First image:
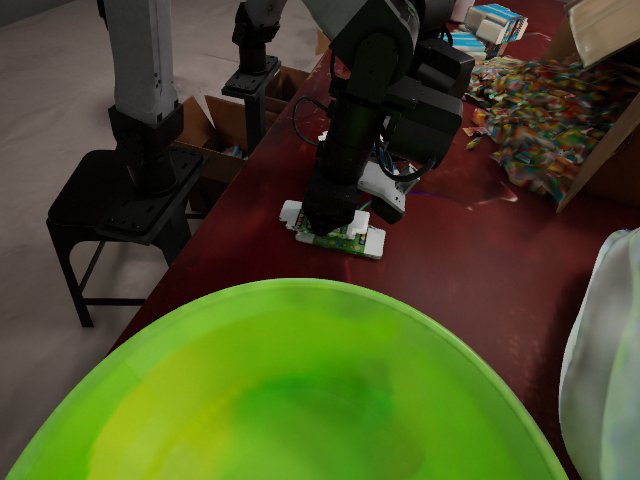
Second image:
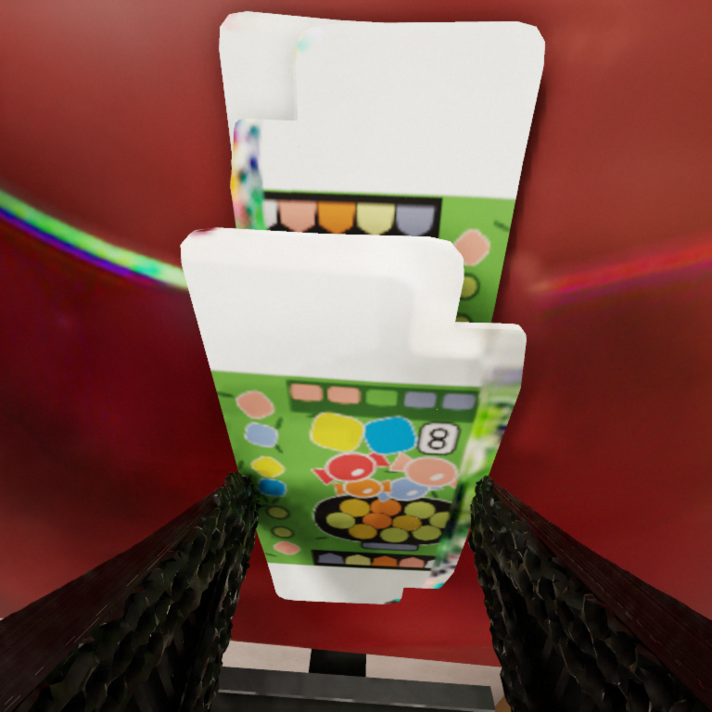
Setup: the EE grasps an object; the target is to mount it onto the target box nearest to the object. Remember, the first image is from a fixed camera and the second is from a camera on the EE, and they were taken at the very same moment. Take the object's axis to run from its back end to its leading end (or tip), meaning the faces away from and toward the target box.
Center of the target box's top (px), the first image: [341, 232]
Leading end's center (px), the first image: [323, 220]
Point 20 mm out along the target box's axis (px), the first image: [343, 223]
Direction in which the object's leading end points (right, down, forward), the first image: [-0.02, 0.65, 0.76]
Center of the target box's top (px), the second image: [366, 354]
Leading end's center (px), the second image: [361, 489]
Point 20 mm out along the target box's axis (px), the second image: [364, 400]
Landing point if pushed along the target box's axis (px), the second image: [363, 438]
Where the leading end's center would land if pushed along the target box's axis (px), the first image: [322, 228]
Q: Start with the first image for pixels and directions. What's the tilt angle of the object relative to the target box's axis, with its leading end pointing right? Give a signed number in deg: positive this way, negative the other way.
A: 5
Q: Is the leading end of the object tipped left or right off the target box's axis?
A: Right
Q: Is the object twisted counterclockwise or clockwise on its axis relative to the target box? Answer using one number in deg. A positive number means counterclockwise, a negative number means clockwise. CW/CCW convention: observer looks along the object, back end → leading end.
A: 0
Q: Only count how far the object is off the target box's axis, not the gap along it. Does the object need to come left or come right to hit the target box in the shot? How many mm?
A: Right, 29.9 mm
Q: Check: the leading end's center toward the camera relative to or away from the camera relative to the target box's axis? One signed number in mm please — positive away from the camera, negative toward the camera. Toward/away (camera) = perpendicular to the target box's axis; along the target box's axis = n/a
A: 1.4
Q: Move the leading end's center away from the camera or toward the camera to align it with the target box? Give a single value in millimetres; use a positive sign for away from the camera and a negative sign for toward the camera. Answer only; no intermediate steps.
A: -1.4
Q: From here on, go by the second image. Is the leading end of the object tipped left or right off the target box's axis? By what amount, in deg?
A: 1° left
